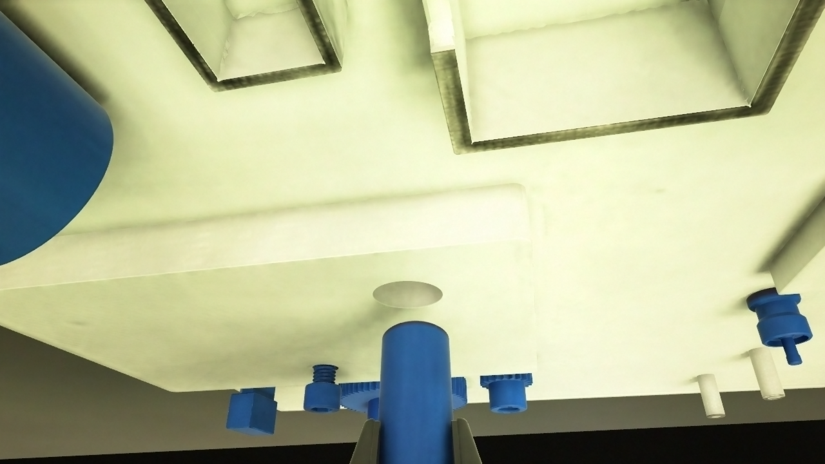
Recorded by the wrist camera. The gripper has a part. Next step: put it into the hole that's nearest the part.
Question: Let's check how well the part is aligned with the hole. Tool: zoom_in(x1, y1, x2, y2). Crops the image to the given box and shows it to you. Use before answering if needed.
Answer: zoom_in(260, 204, 520, 464)
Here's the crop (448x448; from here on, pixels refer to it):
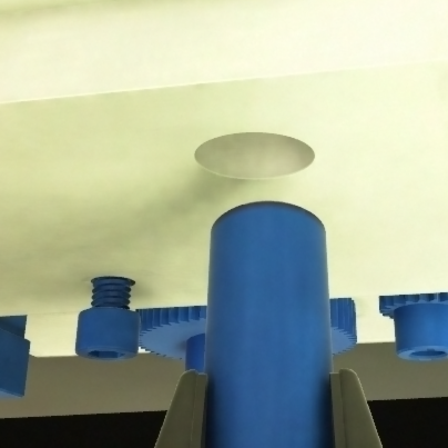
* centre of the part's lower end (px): (268, 232)
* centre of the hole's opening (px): (254, 157)
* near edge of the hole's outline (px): (254, 133)
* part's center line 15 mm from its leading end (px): (268, 334)
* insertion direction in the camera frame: [0.00, -0.87, 0.49]
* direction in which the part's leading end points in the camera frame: [0.00, -0.71, 0.71]

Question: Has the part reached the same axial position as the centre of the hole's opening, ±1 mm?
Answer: no
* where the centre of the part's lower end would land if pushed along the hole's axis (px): (268, 149)

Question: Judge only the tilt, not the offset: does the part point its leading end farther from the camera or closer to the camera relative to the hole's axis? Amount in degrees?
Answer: 16° farther

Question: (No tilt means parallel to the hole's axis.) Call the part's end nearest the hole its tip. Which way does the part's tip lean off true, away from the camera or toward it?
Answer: Away

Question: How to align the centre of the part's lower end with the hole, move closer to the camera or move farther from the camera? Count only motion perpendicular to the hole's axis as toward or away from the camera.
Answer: farther
